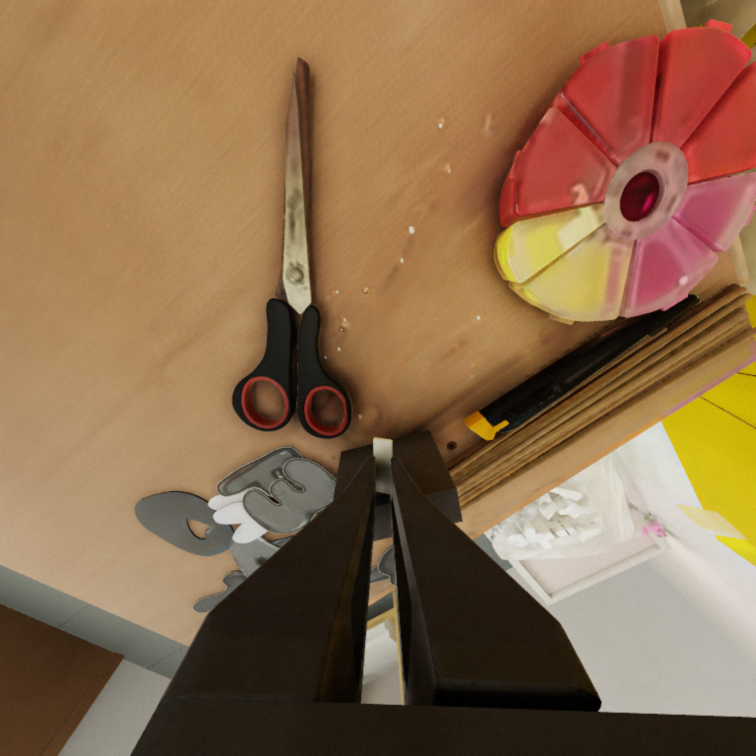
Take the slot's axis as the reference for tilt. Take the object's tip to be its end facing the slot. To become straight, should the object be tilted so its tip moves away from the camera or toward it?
It should be tilted so its tip moves toward the camera.
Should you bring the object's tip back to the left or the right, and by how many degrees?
The right, 13°
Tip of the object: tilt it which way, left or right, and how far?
13° to the right
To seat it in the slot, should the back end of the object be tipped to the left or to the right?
left
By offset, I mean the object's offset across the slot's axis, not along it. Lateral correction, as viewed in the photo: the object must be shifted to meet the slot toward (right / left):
Left
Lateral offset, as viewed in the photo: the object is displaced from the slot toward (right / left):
Right
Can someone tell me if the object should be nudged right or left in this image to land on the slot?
It should be nudged left.
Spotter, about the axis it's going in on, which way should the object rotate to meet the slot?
Counterclockwise
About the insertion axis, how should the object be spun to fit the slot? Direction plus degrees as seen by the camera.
CCW 20°
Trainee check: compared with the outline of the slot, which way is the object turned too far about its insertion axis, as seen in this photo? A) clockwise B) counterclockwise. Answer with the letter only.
A
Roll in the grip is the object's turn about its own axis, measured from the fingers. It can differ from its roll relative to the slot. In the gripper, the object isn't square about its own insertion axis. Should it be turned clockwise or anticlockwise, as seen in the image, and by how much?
anticlockwise, 16°
